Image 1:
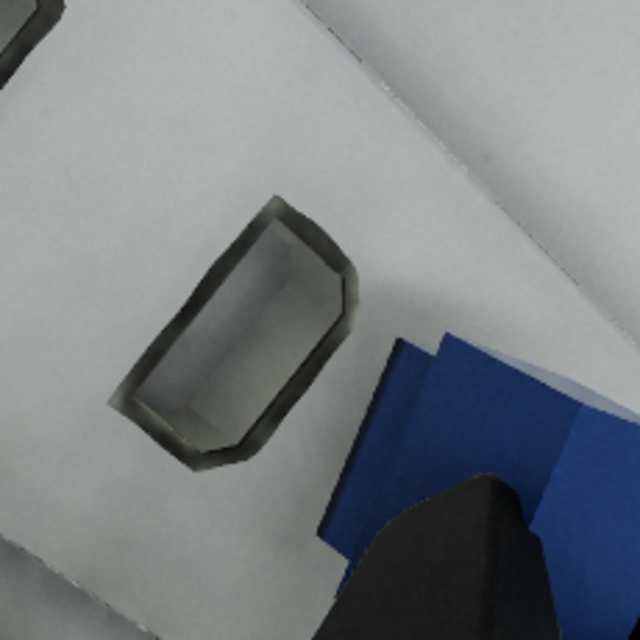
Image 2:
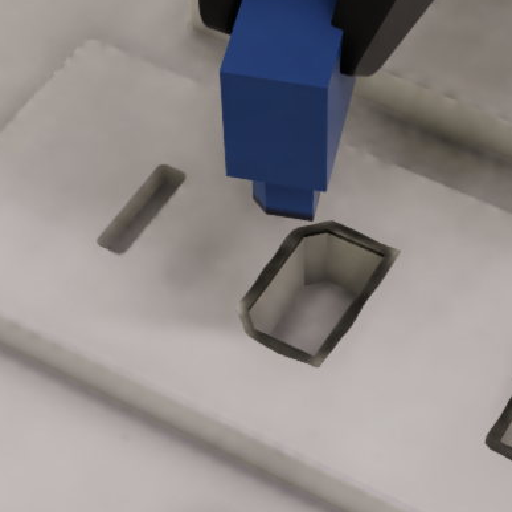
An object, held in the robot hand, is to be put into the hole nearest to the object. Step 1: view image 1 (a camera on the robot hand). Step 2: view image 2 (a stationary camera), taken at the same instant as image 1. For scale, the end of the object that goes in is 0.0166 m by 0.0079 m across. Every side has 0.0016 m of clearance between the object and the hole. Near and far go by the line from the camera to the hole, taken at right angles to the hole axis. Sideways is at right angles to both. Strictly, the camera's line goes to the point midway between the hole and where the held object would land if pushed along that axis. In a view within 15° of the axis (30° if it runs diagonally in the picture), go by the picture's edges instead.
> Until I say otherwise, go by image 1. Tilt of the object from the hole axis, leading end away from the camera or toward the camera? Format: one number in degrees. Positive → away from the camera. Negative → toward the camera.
1
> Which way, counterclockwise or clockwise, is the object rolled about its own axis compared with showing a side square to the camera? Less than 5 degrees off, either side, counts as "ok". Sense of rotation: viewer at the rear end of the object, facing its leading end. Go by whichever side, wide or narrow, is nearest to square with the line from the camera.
Counterclockwise
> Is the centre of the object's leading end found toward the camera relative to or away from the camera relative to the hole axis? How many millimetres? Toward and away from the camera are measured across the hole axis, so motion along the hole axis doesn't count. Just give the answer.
2.4 mm away
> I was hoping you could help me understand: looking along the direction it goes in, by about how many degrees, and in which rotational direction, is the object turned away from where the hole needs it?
18° counterclockwise
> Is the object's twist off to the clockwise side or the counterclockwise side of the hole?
counterclockwise
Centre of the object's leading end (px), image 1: (396, 449)
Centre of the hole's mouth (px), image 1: (249, 345)
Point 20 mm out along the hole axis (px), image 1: (356, 421)
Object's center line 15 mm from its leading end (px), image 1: (498, 515)
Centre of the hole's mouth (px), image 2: (313, 287)
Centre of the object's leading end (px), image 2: (295, 165)
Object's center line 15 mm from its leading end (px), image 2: (294, 81)
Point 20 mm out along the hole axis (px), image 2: (312, 188)
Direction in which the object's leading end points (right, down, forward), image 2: [-0.01, 0.57, 0.82]
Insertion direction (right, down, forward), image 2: [0.00, 0.59, 0.81]
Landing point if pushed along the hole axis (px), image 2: (297, 281)
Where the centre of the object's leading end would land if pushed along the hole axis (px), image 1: (268, 358)
